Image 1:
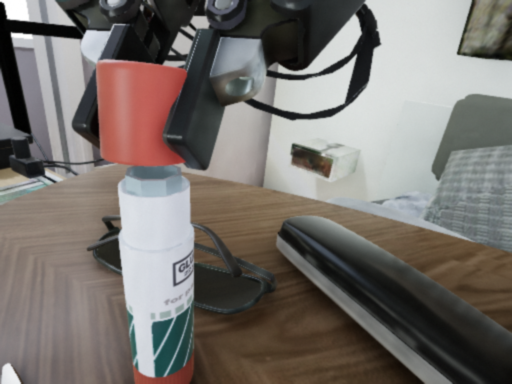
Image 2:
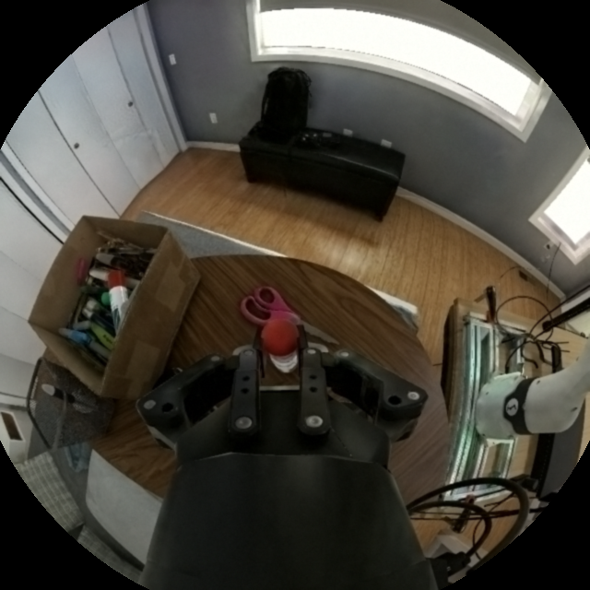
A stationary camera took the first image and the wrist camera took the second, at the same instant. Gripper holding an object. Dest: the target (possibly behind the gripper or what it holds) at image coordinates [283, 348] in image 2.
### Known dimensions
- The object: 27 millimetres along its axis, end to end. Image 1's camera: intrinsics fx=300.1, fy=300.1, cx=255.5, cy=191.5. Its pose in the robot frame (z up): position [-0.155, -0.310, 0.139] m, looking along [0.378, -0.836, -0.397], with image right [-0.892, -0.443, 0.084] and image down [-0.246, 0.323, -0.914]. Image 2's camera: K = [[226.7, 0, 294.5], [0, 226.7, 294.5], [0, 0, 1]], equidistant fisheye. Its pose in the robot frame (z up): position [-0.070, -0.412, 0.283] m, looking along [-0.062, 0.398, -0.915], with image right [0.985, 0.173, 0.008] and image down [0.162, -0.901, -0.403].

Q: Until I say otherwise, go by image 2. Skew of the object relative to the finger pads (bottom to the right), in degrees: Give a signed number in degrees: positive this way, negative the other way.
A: 0.2
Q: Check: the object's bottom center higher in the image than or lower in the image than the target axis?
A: Higher
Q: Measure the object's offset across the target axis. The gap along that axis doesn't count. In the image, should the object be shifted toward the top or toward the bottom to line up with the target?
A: Toward the bottom
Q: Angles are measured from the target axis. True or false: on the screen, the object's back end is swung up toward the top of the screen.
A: False
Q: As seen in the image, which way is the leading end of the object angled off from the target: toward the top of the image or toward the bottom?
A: top
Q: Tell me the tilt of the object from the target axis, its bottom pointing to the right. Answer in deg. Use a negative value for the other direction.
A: -1.2
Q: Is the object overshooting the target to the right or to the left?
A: left
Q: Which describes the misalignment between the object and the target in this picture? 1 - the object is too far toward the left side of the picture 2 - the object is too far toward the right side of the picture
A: 1
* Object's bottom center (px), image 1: (147, 156)
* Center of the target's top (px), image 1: (154, 170)
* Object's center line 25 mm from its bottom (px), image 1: (146, 71)
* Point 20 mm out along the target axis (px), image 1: (151, 110)
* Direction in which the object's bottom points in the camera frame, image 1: [-0.09, 0.95, 0.30]
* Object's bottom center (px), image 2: (281, 341)
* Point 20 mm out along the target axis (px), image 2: (281, 343)
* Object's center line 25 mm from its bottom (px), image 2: (280, 337)
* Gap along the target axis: 6.5 mm
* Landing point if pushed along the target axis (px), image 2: (281, 342)
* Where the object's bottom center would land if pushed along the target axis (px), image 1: (149, 175)
